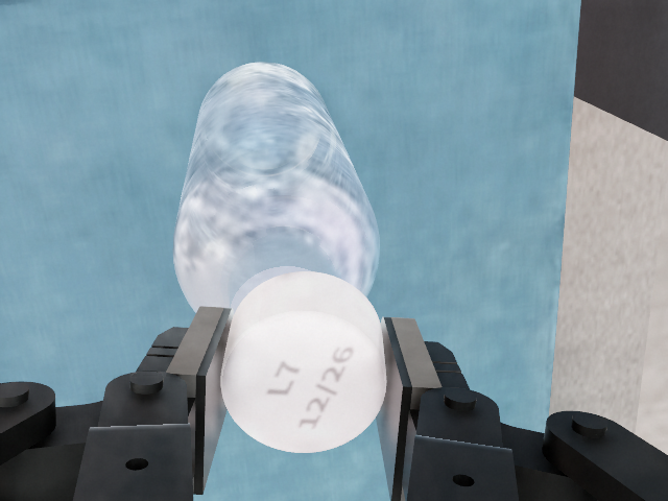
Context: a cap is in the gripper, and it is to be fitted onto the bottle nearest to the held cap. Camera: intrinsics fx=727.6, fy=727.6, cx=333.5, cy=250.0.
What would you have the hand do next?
Swing the cap's rear end 6° right, pivoting on its leading end. Shift the cap 4 mm left and 3 mm away from the camera. Then push it straight on.
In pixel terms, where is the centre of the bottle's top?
[285, 317]
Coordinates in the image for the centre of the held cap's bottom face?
[306, 340]
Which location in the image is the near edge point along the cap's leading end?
[295, 271]
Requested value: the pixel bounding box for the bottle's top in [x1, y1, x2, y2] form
[230, 267, 340, 364]
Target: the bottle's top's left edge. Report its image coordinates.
[229, 326]
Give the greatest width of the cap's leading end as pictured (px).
153 px
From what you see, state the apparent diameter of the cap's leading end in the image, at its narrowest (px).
132 px
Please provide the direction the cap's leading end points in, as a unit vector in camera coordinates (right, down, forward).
[-0.02, -0.39, 0.92]
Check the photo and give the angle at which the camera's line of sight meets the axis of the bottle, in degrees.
29°
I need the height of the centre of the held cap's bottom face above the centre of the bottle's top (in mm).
17 mm
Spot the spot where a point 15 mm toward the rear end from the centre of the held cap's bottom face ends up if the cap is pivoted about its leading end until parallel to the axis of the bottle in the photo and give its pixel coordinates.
[313, 379]
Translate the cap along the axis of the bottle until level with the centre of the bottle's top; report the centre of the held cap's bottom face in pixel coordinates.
[299, 302]
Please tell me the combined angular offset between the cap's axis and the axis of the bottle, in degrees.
6°
